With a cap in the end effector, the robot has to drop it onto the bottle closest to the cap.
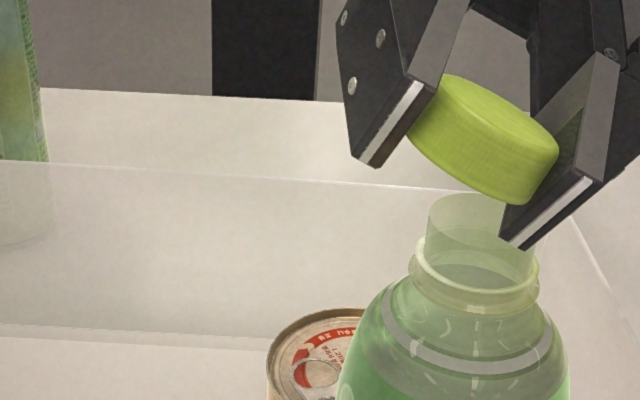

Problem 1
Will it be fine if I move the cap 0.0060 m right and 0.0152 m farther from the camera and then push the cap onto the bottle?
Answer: No. Tilt the cap's back end 23° left and 9° closer to the camera, pivoting on its bottom. Then make that move, and push it straight on.
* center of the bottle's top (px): (483, 219)
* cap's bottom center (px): (465, 160)
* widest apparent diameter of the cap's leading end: 148 px
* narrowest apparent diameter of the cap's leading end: 39 px
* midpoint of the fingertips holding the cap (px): (469, 167)
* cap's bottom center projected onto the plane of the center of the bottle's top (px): (450, 247)
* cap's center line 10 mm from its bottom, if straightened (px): (473, 115)
